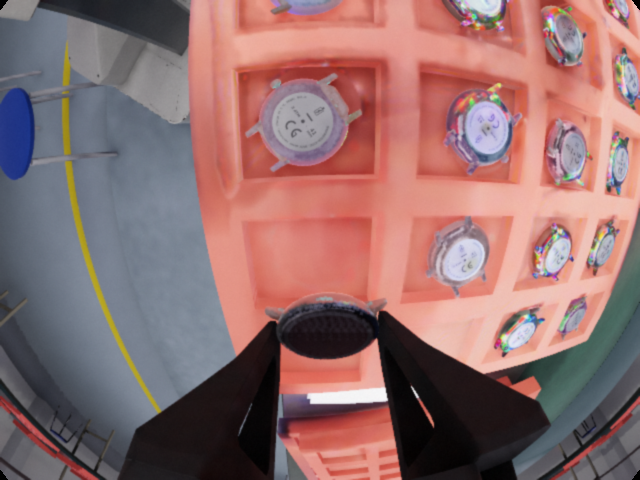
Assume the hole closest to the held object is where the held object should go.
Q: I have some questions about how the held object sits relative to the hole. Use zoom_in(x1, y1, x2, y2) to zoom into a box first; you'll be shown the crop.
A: zoom_in(210, 80, 500, 370)
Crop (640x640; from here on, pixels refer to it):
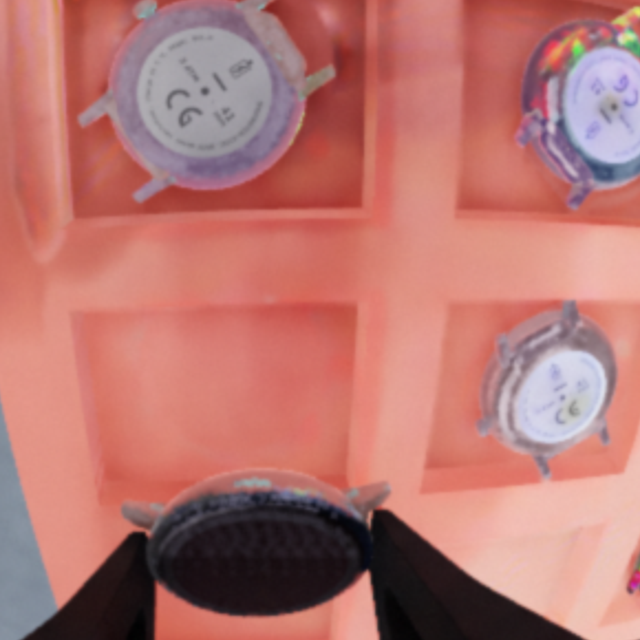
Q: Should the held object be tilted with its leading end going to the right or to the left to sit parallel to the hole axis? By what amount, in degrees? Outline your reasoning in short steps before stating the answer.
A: Leading end at (258, 524)
10 mm back along its center line: (260, 566)
If it were straight, that would be at (260, 558)
The difference has a component of 0.1 px to the right
At about 5.38 px/mm, that's 0.1 / 5.38 = 0.0 mm
Its back end leans asin(0.0 / 10) = 0° that way
Answer: 0°
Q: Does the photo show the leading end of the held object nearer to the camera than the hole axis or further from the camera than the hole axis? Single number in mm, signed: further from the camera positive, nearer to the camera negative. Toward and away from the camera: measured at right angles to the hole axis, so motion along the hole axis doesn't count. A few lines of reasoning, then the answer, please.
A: Leading end at (258, 524), hole at (221, 413)
Gap along the axis ≈ 33.1 mm
Pushed straight in, it lands at (254, 437)
Its miss has a component of 23.5 px further from the camera
Scale that way ≈ 3.55 px/mm
Offset = 23.5 / 3.55 = 6.6 mm
Answer: 6.6
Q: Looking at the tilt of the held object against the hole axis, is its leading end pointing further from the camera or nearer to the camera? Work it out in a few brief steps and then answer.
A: If it were straight, the held object would be seen about 40° from end-on
It's seen about 54° from end-on
Its back end leans 54 - 40 = 14° further from the camera, so its leading end points nearer to the camera
Answer: nearer
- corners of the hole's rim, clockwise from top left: (66, 309), (369, 299), (355, 500), (99, 505)
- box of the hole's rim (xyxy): [66, 299, 369, 505]
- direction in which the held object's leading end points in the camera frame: [-0.01, -0.60, 0.80]
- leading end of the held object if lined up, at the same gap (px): (217, 497)
